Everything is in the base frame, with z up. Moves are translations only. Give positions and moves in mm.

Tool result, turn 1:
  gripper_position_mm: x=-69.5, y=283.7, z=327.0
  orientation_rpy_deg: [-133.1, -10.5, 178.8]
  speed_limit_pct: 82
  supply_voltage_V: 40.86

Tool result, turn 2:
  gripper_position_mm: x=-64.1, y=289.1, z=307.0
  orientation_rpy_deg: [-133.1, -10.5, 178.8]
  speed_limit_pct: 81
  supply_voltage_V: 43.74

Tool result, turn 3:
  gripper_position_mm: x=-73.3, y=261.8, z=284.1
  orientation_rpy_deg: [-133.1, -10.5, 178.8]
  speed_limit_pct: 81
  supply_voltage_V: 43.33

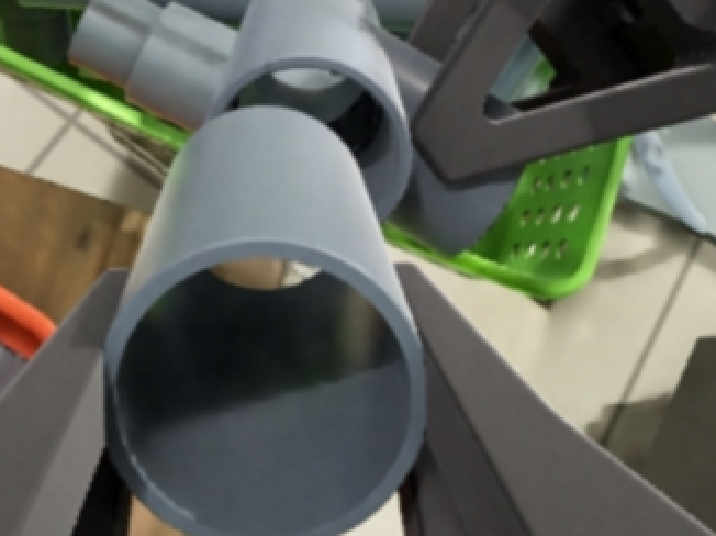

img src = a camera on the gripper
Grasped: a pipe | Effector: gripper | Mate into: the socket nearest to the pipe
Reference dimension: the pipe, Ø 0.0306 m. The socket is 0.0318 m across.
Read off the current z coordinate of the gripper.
284.1

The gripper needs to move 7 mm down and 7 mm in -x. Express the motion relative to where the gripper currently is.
x=-7.0, y=0.0, z=-7.0
